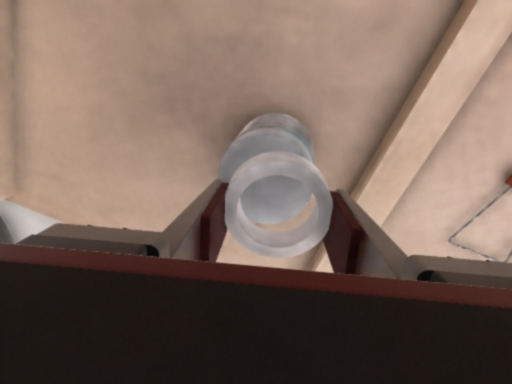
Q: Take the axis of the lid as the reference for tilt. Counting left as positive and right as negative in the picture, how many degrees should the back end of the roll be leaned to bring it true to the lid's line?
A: 4.4°

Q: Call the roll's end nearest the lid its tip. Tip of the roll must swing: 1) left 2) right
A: 2

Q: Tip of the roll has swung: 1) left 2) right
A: 1

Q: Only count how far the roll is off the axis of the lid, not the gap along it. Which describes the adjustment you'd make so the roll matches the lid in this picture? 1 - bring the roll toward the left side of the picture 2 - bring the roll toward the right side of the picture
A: 1
